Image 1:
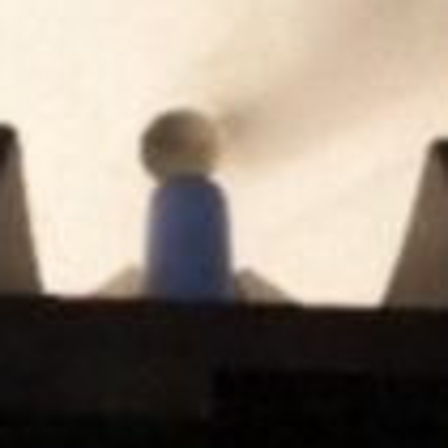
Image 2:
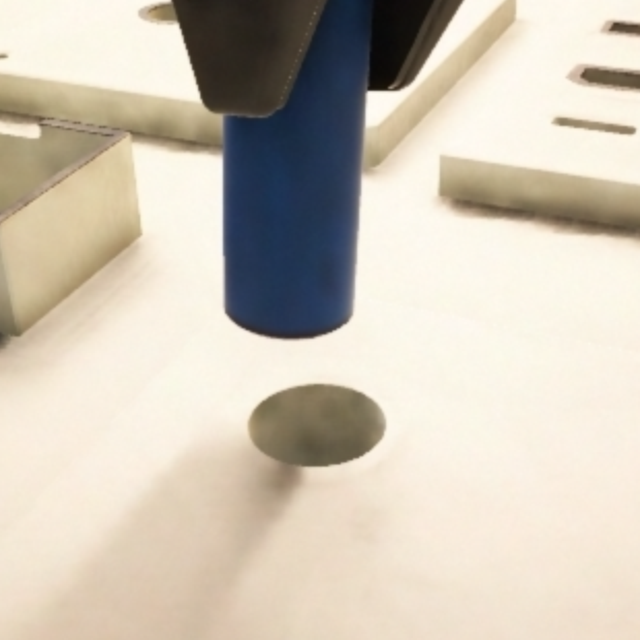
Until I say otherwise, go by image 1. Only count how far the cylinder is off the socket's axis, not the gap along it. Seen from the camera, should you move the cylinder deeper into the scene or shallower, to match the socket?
Shallower

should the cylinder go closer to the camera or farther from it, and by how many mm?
closer to the camera, 4.9 mm

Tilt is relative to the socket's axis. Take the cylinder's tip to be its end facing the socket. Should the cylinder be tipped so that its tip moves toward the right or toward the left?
Its tip should move toward the left.

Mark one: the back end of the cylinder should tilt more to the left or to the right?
right

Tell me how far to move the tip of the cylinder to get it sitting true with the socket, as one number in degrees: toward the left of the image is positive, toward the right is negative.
4.4°
